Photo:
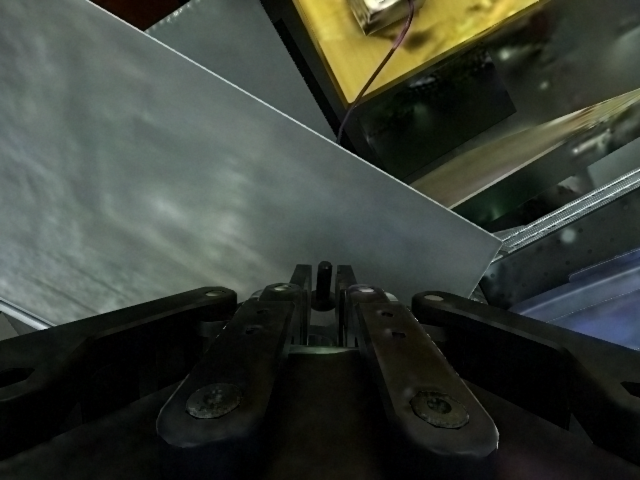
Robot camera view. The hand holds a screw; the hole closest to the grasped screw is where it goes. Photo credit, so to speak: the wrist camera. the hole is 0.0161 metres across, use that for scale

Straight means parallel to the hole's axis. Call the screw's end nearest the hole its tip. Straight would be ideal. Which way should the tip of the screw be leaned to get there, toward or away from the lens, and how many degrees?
Toward the lens, 18°
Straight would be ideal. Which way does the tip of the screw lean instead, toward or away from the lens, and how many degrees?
Away from the lens, 18°
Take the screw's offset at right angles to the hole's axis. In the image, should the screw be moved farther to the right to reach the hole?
No
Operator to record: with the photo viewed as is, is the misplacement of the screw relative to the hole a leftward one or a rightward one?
Rightward
